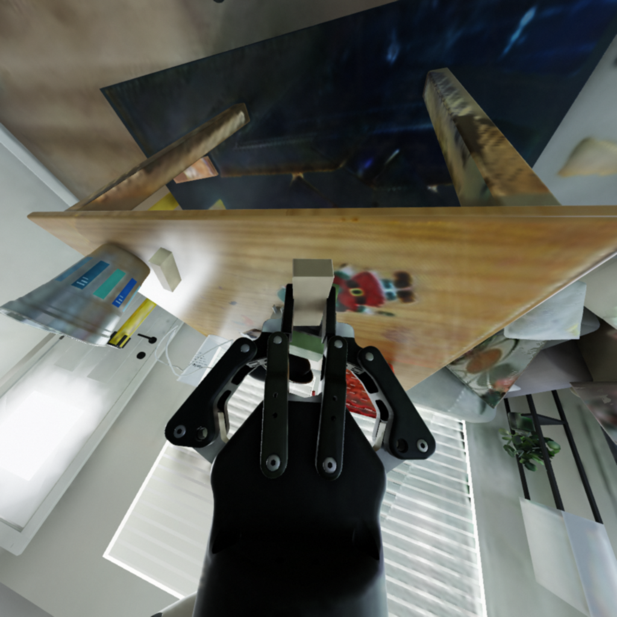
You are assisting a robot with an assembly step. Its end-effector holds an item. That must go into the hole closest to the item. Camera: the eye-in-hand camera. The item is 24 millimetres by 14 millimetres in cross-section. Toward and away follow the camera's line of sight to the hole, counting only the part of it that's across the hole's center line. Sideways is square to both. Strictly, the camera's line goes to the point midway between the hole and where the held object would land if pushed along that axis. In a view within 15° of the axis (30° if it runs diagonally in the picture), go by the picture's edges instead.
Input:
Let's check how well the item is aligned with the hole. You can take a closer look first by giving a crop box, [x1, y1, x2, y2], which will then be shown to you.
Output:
[230, 240, 350, 360]
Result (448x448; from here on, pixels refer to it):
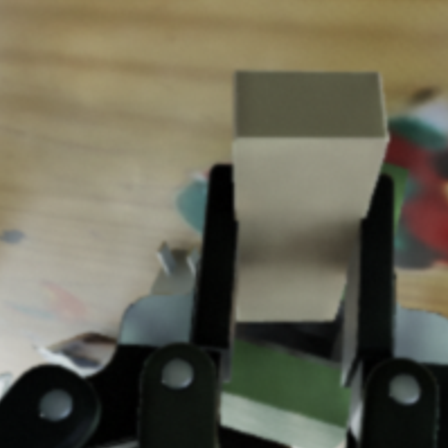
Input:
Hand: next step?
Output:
Swing the item's tail end 6° to the right and 2° away from the viewer, pivoting on its leading end. Twist it 17° clockwise, as seen from its tail end. Move the item 6.3 mm to the right. Then push it straight in.
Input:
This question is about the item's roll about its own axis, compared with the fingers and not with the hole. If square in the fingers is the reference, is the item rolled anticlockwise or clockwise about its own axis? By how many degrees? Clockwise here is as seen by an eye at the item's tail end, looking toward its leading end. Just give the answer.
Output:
anticlockwise, 5°
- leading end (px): (284, 295)
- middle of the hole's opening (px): (300, 321)
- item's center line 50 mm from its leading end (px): (298, 188)
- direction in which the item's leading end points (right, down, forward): [-0.06, 0.45, 0.89]
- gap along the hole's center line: 9.5 mm
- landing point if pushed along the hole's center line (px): (279, 310)
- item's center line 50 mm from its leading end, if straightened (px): (326, 189)
